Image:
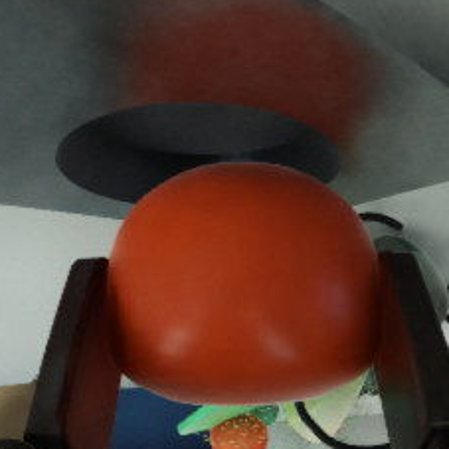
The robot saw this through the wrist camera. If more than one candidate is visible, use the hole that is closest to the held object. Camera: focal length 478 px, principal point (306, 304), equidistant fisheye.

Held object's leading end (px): (241, 186)
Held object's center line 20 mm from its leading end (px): (242, 279)
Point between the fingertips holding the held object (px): (243, 279)
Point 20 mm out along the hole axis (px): (196, 270)
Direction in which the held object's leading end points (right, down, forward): [-0.03, -1.00, 0.07]
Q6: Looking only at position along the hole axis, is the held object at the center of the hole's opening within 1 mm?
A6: Yes
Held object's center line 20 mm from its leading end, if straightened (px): (241, 279)
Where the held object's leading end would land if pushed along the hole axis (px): (241, 183)
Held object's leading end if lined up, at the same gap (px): (198, 173)
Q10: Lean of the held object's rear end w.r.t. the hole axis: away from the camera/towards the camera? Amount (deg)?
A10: Away, 1 degree
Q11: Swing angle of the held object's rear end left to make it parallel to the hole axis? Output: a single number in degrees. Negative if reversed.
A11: 0
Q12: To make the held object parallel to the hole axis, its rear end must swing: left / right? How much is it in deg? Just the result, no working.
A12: 0 degrees
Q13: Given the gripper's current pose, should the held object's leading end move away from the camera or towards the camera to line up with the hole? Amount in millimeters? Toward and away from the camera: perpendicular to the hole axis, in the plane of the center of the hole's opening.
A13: Towards, 7.9 mm
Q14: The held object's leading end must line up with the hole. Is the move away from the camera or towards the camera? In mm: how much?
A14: Towards, 7.9 mm
